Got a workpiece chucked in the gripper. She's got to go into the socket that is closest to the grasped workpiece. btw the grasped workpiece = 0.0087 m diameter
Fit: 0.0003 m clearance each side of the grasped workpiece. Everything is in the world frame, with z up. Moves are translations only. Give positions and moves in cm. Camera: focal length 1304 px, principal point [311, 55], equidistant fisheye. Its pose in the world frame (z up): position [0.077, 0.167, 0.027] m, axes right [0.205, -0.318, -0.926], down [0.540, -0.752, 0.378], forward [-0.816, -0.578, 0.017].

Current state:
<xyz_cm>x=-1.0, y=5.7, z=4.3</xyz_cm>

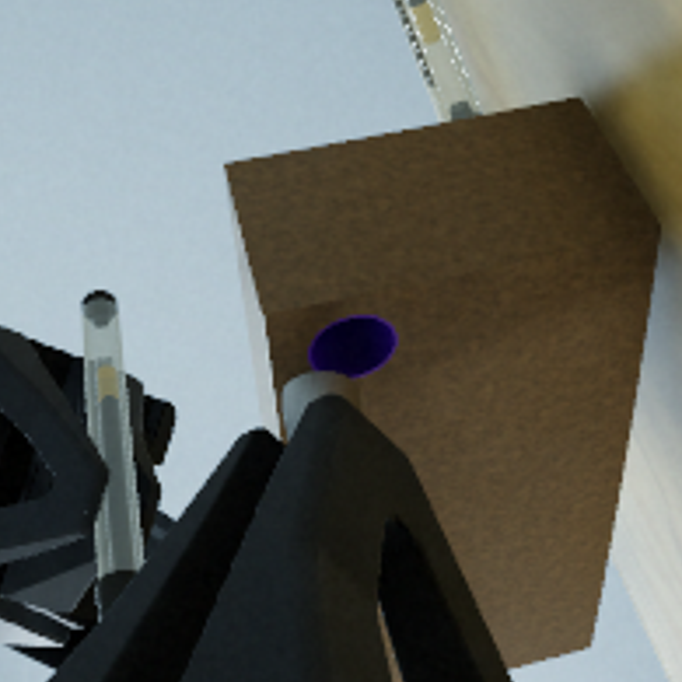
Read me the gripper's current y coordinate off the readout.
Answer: 5.7 cm
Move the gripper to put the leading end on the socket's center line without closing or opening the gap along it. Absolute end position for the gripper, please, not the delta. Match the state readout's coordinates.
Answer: x=-1.0, y=6.0, z=3.8
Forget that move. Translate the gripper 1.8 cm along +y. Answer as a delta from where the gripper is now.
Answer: x=0.0, y=1.8, z=0.0
